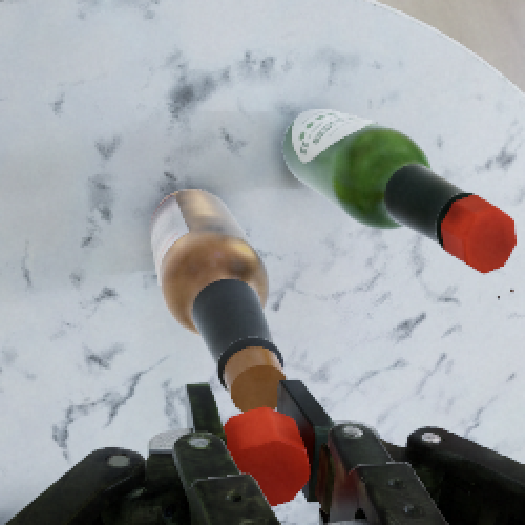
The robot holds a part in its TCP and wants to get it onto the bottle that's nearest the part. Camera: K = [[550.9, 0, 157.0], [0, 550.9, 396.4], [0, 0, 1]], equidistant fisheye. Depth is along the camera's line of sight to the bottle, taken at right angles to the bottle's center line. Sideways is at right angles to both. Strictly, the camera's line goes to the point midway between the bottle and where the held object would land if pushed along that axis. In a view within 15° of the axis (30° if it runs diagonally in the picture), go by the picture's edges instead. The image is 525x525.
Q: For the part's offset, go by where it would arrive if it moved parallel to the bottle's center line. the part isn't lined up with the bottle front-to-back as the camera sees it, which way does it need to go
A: back, away from the camera
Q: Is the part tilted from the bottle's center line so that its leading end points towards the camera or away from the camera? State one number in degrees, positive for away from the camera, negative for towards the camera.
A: 4
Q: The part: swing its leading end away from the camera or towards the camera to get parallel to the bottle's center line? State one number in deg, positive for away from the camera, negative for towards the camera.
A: -4
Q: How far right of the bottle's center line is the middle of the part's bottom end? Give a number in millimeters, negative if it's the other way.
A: -6
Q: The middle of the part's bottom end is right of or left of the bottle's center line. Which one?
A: Left
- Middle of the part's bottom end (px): (256, 444)
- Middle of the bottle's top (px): (259, 390)
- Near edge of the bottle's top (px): (251, 366)
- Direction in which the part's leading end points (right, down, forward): [-0.06, -0.50, 0.86]
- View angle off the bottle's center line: 37 deg
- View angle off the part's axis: 38 deg
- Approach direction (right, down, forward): [-0.07, -0.57, 0.82]
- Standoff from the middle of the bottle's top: 36 mm
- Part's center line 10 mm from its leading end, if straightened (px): (264, 468)
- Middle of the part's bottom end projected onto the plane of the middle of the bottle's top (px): (233, 375)
